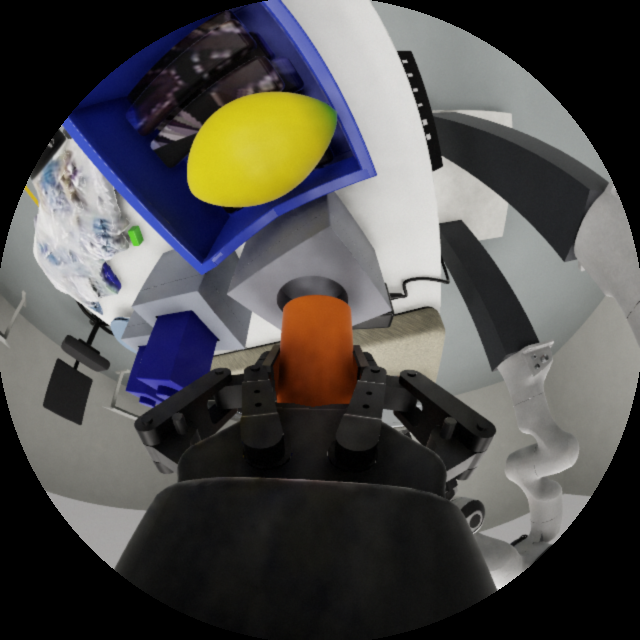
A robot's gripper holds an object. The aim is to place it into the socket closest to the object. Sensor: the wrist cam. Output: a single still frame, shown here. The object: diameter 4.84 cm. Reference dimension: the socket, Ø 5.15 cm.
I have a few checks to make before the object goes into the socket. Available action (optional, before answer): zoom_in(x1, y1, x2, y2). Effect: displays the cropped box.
zoom_in(230, 240, 420, 430)
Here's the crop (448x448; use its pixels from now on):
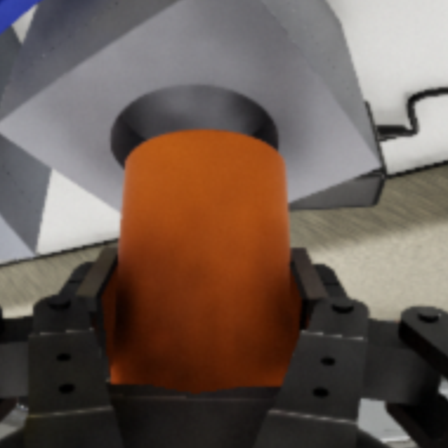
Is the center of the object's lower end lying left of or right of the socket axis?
Right
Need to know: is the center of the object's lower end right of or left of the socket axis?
Right
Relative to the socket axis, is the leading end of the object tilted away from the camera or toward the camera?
Toward
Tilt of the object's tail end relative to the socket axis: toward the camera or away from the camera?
Away
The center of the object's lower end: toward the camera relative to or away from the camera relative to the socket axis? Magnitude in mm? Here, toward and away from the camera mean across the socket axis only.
Away, 0.1 mm
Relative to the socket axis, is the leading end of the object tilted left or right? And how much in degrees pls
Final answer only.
Right, 0.8°
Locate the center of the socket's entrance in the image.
(194, 146)
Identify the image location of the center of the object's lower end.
(205, 170)
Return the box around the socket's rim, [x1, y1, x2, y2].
[110, 85, 278, 194]
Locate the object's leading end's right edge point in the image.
(285, 171)
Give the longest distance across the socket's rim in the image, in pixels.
168 px
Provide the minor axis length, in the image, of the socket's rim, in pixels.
109 px
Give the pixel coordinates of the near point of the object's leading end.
(206, 127)
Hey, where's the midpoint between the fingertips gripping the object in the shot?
(204, 284)
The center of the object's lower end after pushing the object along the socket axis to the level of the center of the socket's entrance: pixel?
(205, 146)
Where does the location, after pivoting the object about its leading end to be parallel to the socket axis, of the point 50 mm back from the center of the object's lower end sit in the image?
(206, 327)
